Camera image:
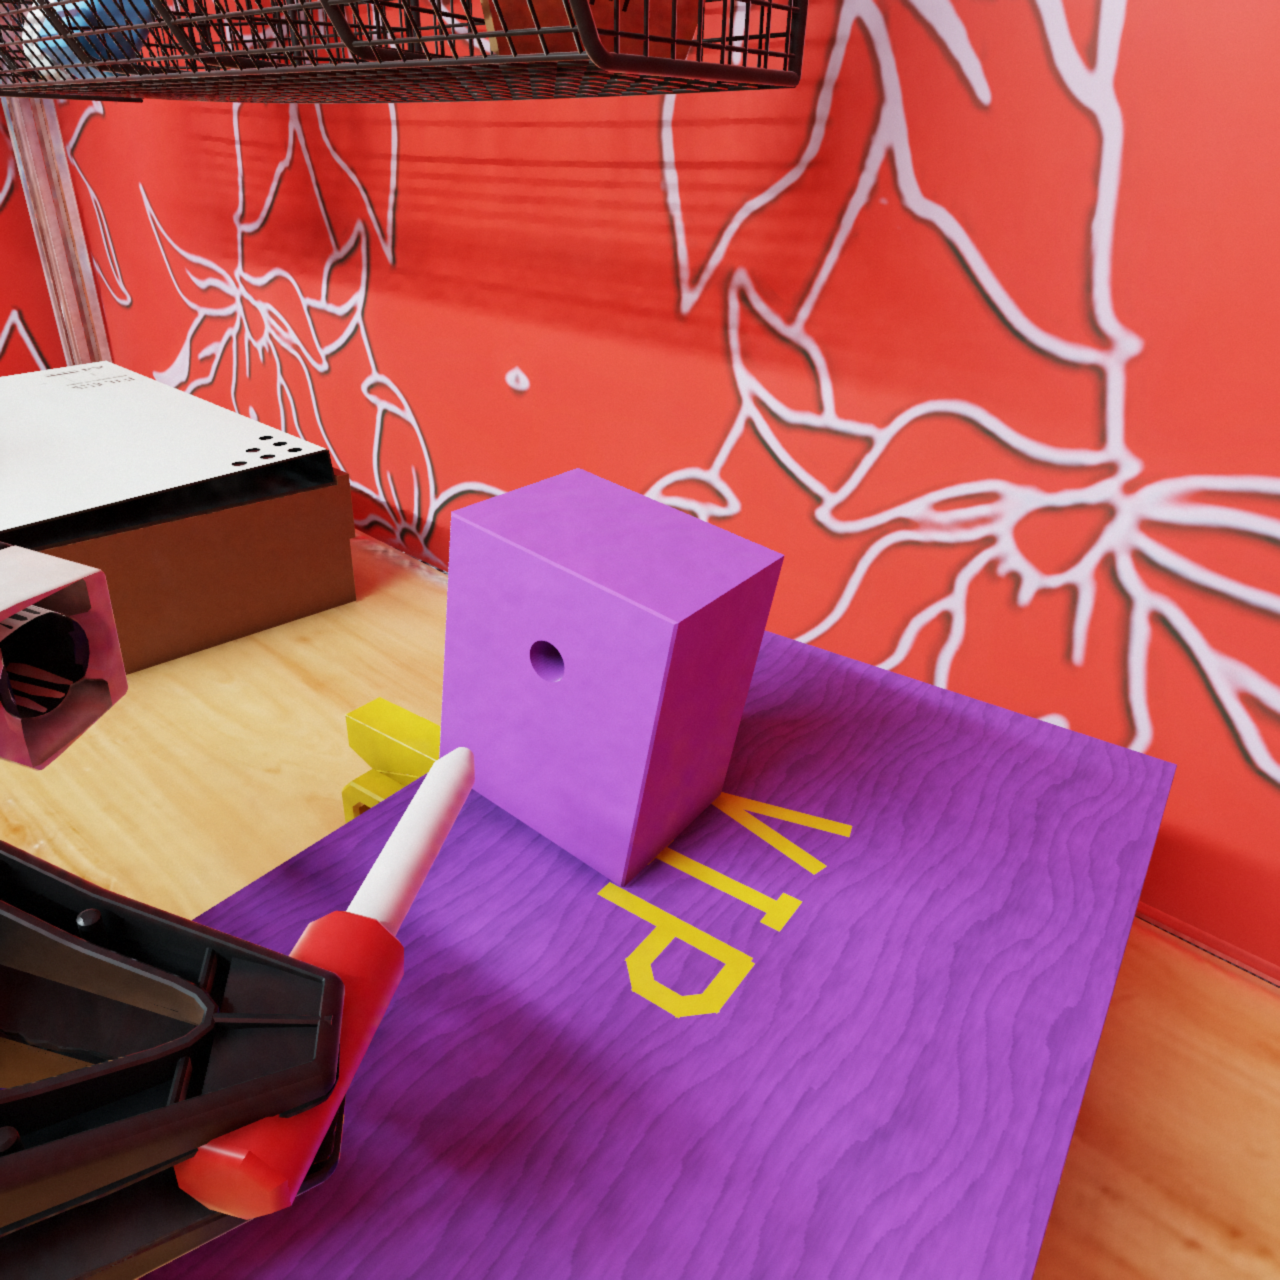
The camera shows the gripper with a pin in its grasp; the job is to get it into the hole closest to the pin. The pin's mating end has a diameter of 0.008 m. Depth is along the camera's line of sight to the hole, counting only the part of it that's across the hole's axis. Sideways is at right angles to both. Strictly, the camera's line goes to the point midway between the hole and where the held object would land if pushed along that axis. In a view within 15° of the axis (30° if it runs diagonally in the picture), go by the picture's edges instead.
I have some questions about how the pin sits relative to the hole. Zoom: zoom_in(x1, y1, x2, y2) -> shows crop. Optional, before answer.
zoom_in(280, 500, 730, 950)
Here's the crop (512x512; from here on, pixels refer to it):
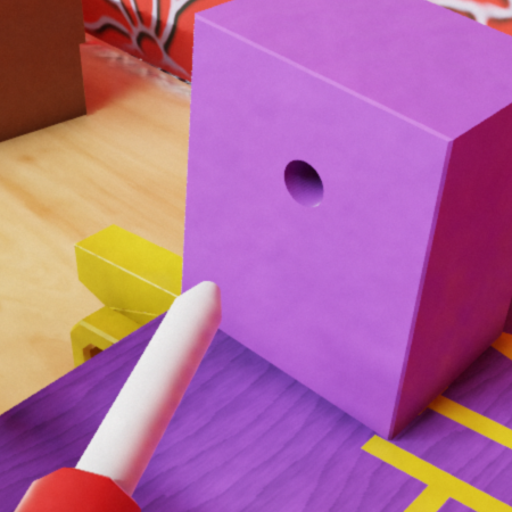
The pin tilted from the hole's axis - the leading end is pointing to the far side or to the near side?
Far side
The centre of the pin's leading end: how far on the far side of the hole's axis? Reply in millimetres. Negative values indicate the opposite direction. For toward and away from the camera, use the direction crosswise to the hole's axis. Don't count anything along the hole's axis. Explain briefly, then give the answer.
Leading end at (210, 289), hole at (303, 183)
Gap along the axis ≈ 30.6 mm
Pushed straight in, it lands at (329, 214)
Its miss has a component of 6.6 px to the near side
Scale that way ≈ 3.68 px/mm
Offset = 6.6 / 3.68 = 1.8 mm
Answer: -1.8
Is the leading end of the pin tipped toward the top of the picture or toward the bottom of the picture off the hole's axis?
Up
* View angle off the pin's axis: 44°
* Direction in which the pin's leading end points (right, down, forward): [0.18, -0.51, 0.84]
